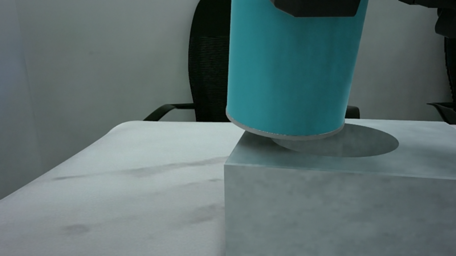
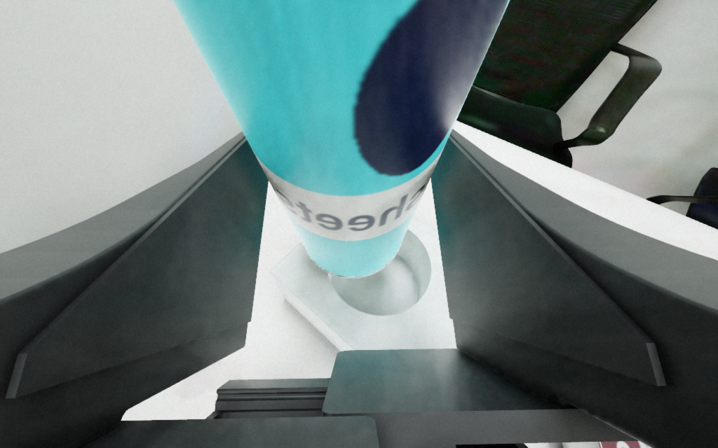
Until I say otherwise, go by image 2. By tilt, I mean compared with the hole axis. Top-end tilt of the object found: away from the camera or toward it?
The top end is tilted 10° toward the camera.
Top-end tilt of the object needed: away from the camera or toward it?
The top end needs tilting 10° away from the camera.
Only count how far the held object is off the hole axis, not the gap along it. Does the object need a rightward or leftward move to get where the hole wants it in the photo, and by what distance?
Rightward, 18.9 mm
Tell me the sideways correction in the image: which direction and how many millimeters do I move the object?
Right, 18.9 mm
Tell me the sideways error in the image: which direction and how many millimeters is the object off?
Left, 18.9 mm
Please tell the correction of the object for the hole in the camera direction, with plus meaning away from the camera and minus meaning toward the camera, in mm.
-16.8 mm
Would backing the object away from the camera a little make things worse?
Yes
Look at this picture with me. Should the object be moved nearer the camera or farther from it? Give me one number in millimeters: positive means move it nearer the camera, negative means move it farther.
+16.8 mm
